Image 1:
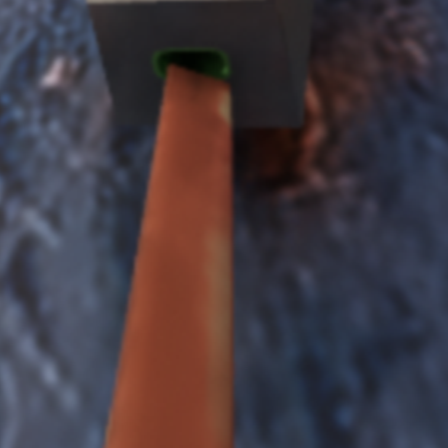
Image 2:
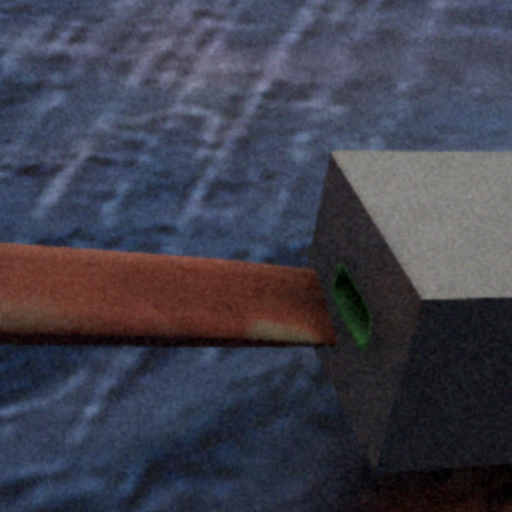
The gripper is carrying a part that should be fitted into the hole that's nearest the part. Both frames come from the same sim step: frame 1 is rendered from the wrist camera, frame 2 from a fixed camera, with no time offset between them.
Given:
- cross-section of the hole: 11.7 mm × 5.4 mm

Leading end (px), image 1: [199, 75]
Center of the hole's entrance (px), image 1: [190, 64]
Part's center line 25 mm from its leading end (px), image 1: [189, 176]
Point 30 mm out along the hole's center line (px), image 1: [145, 225]
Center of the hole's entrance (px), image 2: [351, 305]
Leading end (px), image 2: [325, 307]
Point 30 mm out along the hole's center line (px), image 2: [114, 312]
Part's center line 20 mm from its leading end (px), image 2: [182, 300]
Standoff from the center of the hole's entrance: 4.9 mm
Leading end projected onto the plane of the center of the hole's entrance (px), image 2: [362, 306]
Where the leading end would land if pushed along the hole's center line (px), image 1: [204, 54]

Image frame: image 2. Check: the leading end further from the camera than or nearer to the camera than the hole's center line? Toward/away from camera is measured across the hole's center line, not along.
Nearer

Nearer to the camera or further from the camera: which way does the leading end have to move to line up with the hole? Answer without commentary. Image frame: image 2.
Further

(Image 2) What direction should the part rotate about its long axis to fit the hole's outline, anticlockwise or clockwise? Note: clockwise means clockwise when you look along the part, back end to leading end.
Anticlockwise

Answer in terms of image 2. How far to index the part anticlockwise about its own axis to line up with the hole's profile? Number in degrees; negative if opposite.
25.3

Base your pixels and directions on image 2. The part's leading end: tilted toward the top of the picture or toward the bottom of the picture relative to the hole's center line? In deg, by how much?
3.6° down

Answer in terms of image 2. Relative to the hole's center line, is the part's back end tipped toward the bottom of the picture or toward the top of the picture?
Up

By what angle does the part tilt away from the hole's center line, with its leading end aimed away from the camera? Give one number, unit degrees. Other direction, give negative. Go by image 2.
15.6

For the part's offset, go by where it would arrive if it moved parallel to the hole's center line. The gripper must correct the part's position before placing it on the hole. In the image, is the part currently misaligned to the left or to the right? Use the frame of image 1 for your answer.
To the right
